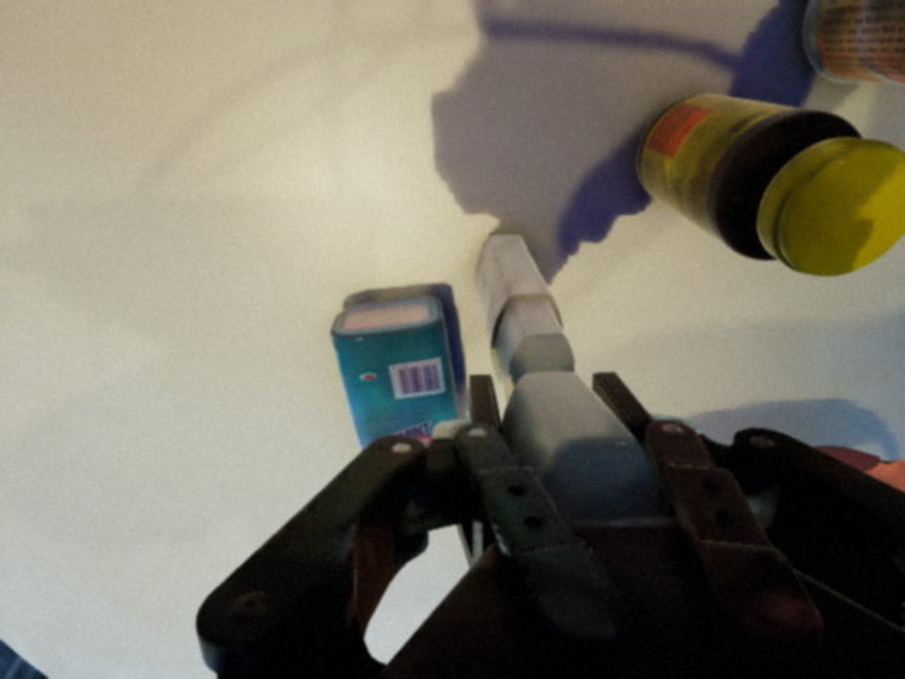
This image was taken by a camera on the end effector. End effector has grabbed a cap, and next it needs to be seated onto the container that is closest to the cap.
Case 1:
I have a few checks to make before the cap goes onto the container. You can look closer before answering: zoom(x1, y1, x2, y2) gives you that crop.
zoom(390, 280, 750, 640)
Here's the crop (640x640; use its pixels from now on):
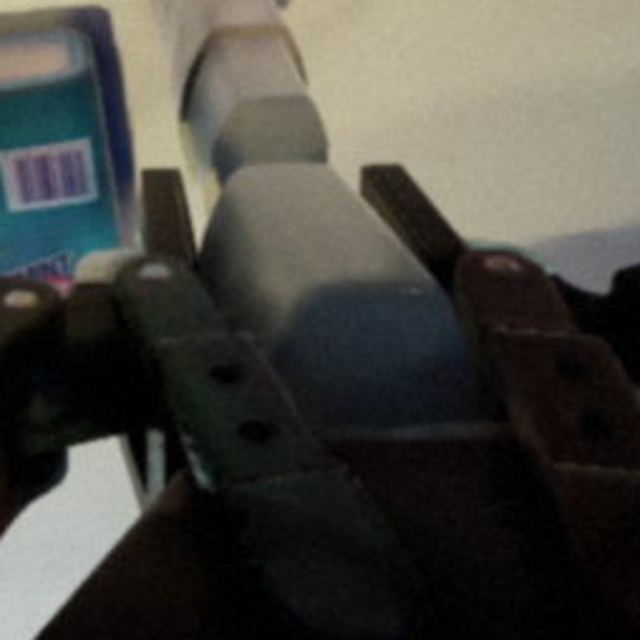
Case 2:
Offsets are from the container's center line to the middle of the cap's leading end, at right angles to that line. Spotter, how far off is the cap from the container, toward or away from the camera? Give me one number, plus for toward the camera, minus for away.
+2.9 mm
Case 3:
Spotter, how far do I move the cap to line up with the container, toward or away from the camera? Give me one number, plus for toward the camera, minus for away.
-2.9 mm
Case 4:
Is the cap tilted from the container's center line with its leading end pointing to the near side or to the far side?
far side
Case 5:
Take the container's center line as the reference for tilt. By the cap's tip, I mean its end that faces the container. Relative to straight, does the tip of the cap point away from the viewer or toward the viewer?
away
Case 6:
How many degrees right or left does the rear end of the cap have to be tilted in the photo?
5° left.
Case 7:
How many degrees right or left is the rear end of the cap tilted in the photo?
5° right.
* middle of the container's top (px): (267, 183)
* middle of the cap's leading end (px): (280, 292)
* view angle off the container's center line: 37 degrees
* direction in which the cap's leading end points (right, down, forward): [-0.05, -0.25, 0.97]
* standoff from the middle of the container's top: 33.4 mm
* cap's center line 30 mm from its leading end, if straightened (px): (326, 442)
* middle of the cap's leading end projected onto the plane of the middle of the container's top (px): (244, 177)
